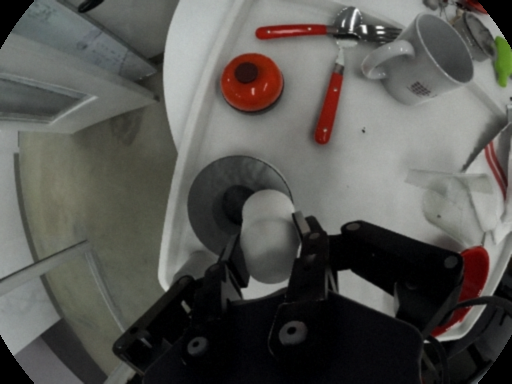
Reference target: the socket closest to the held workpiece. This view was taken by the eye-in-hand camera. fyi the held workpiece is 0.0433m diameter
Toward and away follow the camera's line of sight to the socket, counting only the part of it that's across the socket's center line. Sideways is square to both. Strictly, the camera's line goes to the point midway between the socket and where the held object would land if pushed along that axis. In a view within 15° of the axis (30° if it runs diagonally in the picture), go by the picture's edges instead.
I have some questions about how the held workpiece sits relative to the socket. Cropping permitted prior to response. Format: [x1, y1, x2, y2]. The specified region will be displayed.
[160, 80, 370, 290]
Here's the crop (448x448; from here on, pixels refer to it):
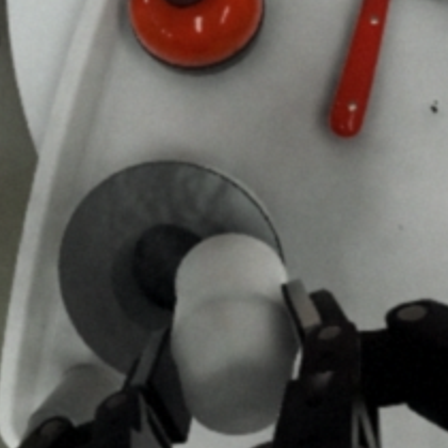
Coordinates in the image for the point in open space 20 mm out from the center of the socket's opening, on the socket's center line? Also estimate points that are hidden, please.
[153, 294]
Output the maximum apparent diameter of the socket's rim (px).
114 px
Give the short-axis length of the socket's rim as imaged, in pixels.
107 px
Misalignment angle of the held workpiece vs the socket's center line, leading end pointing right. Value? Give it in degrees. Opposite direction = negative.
-10
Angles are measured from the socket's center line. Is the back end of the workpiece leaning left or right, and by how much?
Right, 10°
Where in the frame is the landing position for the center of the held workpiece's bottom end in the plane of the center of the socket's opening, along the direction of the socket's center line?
[232, 282]
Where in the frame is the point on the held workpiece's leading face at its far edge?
[203, 326]
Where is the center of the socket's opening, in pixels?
[165, 281]
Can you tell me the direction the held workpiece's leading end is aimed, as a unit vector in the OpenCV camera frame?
[0.03, -0.33, 0.94]
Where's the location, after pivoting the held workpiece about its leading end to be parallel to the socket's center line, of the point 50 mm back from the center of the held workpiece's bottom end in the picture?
[219, 329]
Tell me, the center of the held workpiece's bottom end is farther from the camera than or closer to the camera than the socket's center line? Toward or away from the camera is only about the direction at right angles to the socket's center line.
closer
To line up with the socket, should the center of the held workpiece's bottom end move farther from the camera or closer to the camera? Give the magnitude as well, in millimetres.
farther, 14 mm
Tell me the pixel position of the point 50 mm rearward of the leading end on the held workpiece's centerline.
[235, 359]
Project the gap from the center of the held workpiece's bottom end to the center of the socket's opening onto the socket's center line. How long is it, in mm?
Unclear from this far: probably 0 to 14 mm. A closer look would settle it.
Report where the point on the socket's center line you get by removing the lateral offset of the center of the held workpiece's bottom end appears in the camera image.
[162, 284]
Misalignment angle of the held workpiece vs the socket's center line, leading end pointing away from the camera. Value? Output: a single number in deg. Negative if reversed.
-7
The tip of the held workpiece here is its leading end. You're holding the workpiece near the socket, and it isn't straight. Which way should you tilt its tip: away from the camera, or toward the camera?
away
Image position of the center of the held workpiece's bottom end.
[231, 285]
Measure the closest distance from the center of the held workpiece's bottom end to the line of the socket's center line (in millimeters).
27 mm
